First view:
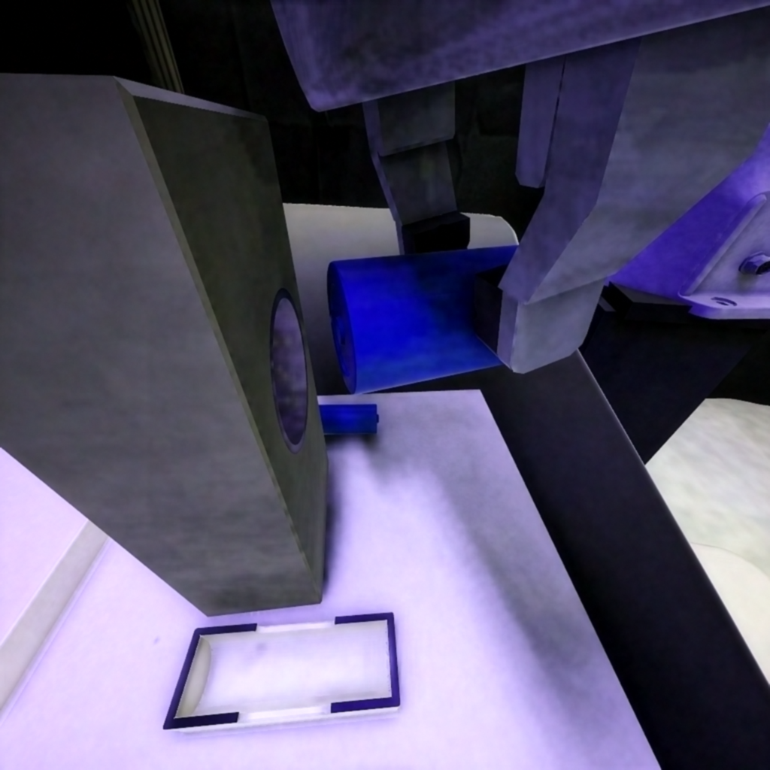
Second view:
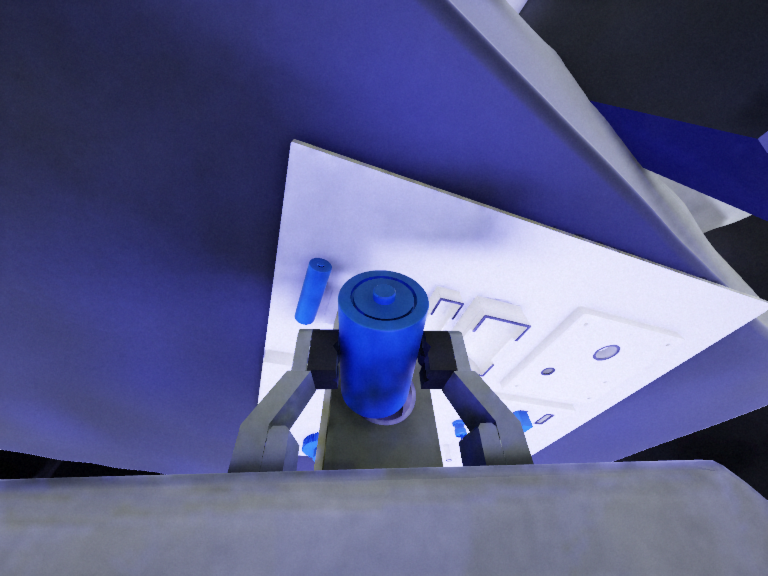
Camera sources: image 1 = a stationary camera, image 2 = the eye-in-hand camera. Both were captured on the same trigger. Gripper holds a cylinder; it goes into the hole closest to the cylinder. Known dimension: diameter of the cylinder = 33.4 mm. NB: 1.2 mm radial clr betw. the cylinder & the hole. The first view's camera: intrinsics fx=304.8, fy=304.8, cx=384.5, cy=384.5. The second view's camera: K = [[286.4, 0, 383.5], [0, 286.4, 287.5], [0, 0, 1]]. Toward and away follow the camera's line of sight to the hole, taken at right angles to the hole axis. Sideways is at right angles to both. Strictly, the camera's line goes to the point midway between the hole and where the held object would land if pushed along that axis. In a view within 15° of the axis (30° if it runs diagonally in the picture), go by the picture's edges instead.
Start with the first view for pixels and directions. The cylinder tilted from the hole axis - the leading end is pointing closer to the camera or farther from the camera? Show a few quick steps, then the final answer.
If it were straight, the cylinder would be seen about 87° from end-on
It's seen about 98° from end-on
Its tail end leans 98 - 87 = 11° farther from the camera, so its leading end points closer to the camera
So: Closer

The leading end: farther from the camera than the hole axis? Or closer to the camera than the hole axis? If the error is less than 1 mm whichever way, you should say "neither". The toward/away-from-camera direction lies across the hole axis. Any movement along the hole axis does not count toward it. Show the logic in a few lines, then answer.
The first view: leading end at (338, 332), hole at (293, 372)
The second view: leading end at (375, 385), hole at (381, 387)
Let g be the gap along the axis, d the offset away from the first view's camera, and s the offset downward in the first view
s ≈ -9.6 mm
In the first view it looks 11.6 mm out along the axis: 0.98 g + 0.2 d + 0.01 s = 11.6
In the second view it looks -2.9 mm across the axis (right is positive): -0.99 d + 0.1 s = -2.9
Solving: g = 11.5 mm, d = 2.0 mm
So: Farther

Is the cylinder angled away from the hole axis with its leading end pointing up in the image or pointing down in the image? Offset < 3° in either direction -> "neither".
Down
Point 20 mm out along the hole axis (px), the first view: (373, 368)
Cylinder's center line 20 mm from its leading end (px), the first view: (410, 321)
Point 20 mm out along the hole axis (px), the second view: (392, 365)
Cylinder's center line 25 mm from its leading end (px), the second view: (378, 353)
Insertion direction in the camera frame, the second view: [-0.29, 0.74, 0.60]
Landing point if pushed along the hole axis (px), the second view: (368, 397)
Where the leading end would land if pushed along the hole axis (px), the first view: (291, 334)

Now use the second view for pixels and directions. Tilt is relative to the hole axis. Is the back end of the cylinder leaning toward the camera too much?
Yes

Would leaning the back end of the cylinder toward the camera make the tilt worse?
Yes
